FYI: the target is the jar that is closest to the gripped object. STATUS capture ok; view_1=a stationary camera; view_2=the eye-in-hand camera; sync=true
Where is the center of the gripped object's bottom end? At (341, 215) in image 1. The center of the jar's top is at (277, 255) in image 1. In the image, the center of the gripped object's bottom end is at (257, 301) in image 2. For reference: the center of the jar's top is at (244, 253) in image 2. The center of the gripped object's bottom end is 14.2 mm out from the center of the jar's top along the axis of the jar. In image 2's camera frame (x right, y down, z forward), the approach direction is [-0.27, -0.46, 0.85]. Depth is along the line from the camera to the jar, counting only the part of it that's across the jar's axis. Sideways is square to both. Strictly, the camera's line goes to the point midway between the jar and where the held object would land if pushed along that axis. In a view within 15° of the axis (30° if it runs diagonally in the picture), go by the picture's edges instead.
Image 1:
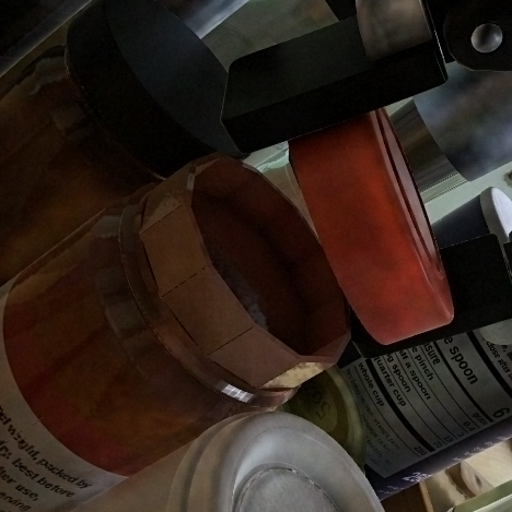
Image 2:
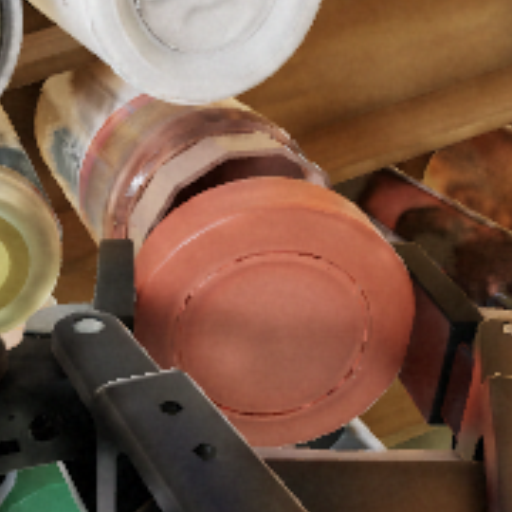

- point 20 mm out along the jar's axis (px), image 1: (356, 204)
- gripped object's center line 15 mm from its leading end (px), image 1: (410, 189)
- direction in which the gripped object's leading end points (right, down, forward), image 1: [-0.93, 0.34, 0.11]
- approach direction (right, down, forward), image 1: [-0.82, 0.50, 0.28]
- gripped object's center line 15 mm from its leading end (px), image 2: (270, 341)
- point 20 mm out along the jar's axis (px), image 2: (285, 295)
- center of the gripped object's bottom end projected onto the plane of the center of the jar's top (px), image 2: (229, 271)
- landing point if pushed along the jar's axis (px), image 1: (287, 251)

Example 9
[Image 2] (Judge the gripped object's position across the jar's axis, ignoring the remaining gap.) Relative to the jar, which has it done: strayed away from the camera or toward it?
away

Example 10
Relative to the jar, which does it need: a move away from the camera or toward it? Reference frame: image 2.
toward

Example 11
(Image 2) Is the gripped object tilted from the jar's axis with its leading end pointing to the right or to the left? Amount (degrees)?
right, 11 degrees

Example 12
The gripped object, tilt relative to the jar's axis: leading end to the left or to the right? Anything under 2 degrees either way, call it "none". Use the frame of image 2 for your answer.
right
